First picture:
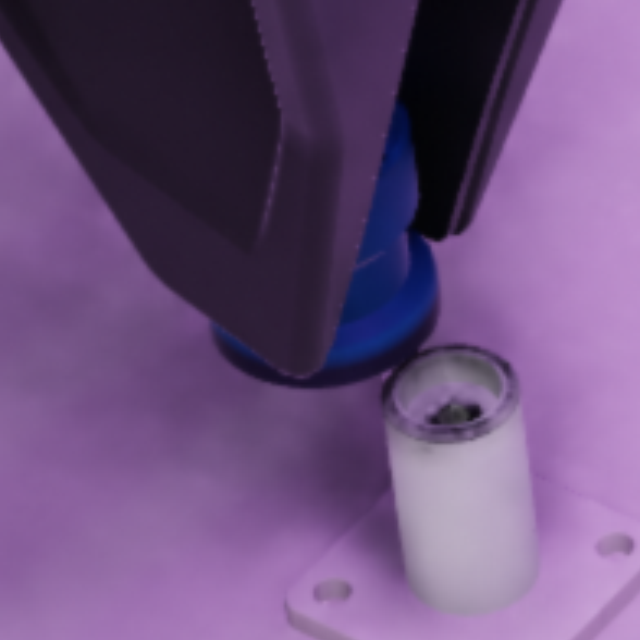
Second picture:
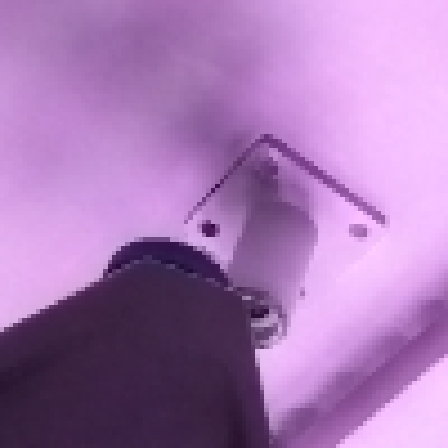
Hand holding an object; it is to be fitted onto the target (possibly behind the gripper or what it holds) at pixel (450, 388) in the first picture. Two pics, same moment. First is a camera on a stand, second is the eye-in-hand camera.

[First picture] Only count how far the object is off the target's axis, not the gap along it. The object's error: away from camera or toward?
Away from the camera.

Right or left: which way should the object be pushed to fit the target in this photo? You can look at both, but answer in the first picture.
It should be pushed to the right.

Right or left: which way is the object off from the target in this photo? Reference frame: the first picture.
It's off to the left.

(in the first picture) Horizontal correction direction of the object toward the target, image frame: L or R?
R
